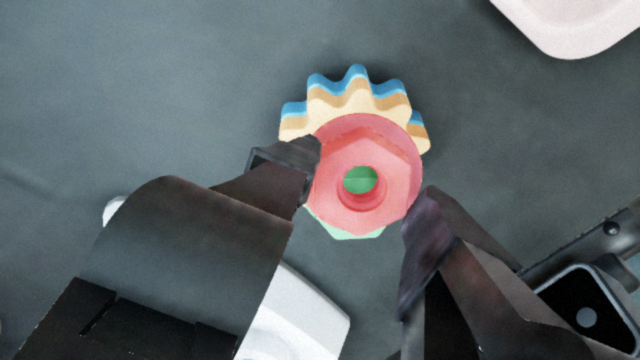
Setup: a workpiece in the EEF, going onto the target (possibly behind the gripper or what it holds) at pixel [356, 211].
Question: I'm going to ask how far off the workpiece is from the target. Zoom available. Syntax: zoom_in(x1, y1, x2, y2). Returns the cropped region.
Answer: zoom_in(210, 0, 520, 310)
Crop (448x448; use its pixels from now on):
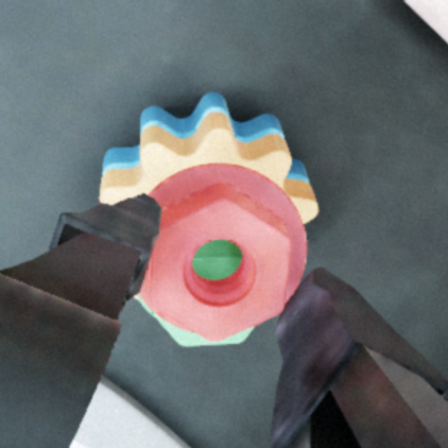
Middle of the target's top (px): [211, 305]
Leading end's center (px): [215, 250]
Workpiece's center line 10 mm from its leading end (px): [218, 268]
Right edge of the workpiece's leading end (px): [305, 239]
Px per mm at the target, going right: 4.7
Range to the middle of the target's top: 15.6 cm
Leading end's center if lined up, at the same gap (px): [213, 323]
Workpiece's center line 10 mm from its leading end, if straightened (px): [220, 281]
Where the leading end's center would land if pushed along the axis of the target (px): [213, 233]
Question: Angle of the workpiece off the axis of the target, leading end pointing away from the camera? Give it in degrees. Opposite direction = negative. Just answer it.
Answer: 16.3
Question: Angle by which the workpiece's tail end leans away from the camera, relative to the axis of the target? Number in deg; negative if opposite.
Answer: -16.3
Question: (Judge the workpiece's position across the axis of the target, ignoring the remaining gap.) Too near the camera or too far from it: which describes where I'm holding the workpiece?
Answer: Too near the camera.
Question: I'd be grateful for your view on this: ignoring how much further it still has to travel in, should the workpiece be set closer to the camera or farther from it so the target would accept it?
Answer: farther
